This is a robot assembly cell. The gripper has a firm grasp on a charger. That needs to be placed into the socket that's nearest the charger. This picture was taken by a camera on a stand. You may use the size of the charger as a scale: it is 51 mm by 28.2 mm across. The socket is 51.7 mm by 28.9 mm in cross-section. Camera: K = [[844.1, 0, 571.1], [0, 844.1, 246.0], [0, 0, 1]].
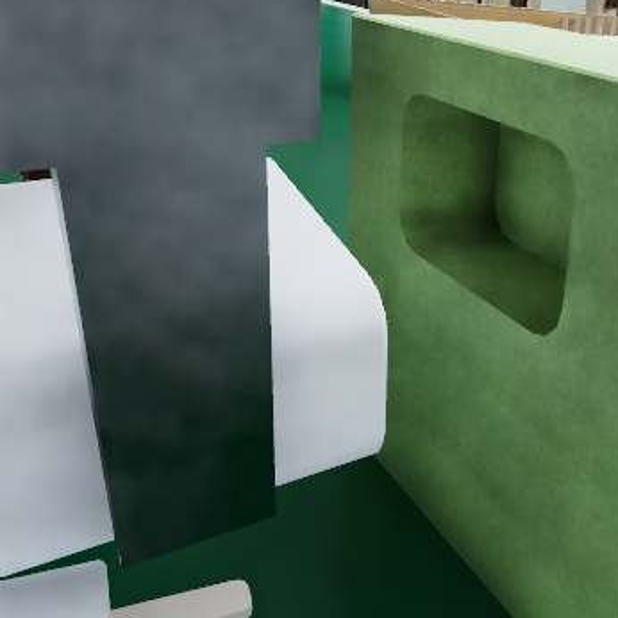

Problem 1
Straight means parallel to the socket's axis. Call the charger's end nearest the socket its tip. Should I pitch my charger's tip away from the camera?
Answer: Yes.

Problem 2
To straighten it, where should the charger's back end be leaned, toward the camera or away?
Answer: It should be leaned toward the camera.

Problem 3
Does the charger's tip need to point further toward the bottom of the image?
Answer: Yes

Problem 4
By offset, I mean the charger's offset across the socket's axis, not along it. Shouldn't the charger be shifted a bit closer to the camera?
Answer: Yes

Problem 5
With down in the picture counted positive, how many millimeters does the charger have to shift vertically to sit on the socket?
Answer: -10.6 mm

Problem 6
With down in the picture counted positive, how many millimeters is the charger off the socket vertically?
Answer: 10.6 mm
